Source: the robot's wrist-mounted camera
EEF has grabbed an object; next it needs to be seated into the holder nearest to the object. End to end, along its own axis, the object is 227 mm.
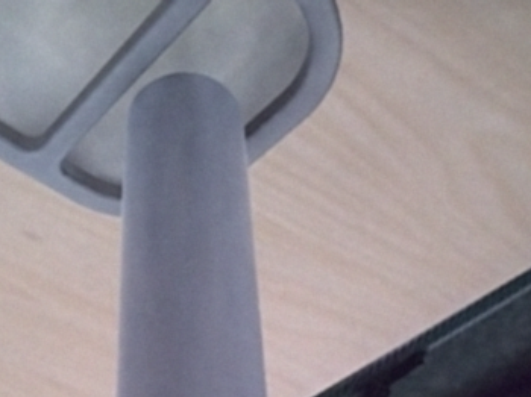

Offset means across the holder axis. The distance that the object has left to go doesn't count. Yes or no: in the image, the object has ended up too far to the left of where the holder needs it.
Yes
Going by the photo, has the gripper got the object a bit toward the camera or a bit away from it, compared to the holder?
A bit toward the camera, 1.9 mm.
